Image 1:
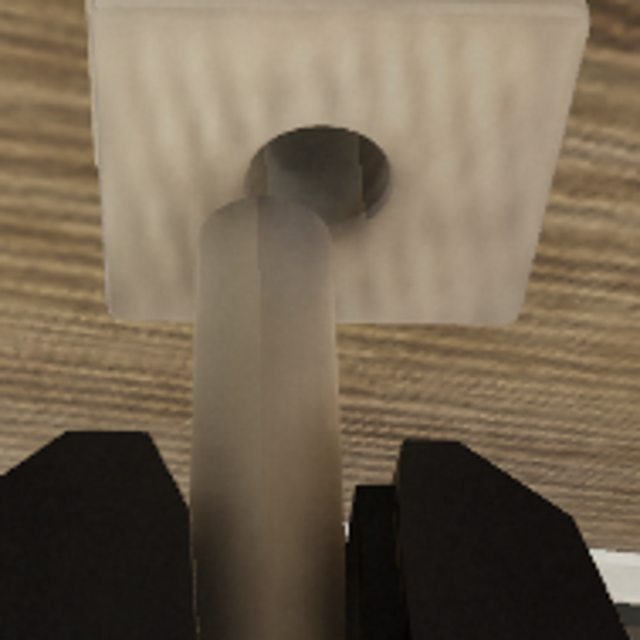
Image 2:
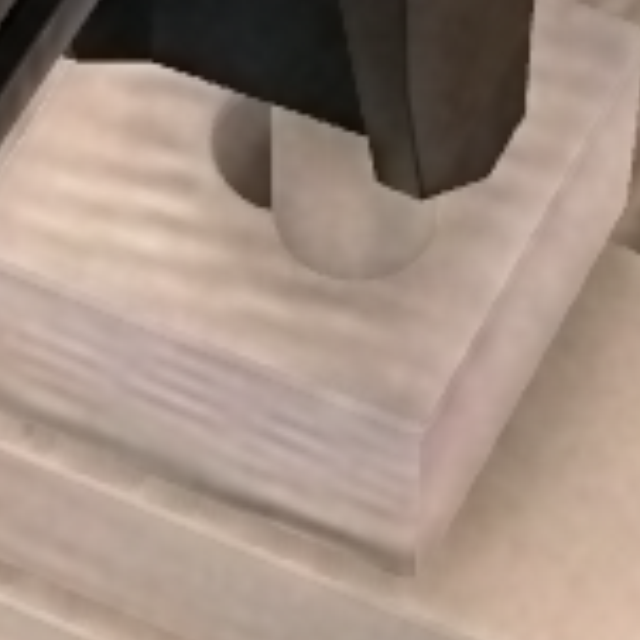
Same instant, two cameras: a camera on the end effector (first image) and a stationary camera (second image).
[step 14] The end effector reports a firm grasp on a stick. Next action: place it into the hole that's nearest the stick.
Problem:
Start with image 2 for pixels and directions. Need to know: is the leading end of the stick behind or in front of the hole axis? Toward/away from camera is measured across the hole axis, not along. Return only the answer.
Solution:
In front
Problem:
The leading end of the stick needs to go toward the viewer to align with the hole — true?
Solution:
No
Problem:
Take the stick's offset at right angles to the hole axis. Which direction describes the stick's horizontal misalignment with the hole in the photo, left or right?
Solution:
Right
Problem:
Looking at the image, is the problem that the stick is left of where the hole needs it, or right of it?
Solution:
It's right of it.
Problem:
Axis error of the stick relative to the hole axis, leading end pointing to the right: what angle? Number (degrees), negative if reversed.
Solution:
0
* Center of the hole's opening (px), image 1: [319, 185]
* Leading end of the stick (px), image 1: [264, 240]
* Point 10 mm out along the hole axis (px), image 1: [325, 294]
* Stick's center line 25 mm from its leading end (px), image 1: [267, 546]
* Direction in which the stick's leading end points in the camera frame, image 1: [-0.06, -0.76, 0.65]
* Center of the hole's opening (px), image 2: [299, 139]
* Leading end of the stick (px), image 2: [356, 214]
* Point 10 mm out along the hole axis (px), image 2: [299, 27]
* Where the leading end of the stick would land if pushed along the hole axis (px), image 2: [356, 217]
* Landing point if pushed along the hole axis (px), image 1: [264, 238]
